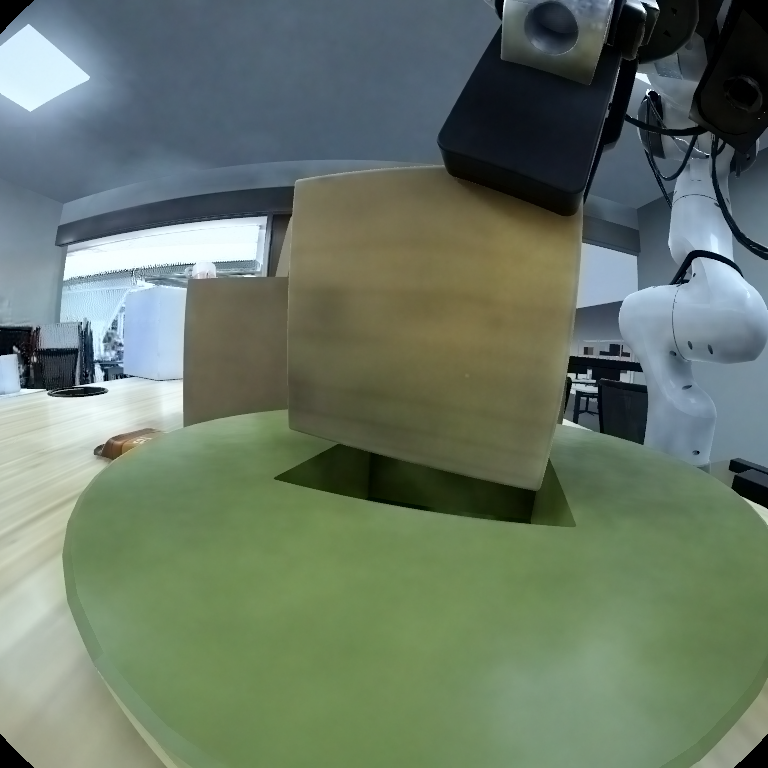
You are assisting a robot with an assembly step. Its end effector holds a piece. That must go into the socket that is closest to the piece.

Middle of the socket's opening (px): (440, 461)
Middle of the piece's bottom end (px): (438, 418)
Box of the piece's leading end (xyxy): [286, 378, 542, 493]
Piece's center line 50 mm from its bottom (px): (456, 206)
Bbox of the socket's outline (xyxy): [271, 425, 577, 527]
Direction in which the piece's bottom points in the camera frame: [-0.06, 0.96, 0.27]
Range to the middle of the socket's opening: 8.0 cm
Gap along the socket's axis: 8 mm
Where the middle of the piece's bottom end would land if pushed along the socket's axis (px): (435, 449)
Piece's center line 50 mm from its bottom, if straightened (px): (447, 216)
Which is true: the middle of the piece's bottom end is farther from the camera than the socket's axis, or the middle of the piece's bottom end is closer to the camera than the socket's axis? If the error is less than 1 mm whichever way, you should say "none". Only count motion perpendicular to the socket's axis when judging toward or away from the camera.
Farther
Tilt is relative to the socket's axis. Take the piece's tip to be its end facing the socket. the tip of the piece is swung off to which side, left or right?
left
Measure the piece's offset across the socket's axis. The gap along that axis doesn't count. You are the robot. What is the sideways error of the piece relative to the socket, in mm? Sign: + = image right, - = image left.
-1 mm
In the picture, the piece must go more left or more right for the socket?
More right
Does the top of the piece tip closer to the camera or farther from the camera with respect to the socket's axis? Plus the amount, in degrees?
Closer, 9.6°
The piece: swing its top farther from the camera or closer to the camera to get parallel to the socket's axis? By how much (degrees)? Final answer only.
Farther, 9.6°
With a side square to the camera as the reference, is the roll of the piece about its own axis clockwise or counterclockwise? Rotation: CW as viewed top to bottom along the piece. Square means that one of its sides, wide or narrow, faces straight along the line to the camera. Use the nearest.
Clockwise
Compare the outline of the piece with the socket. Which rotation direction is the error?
Clockwise
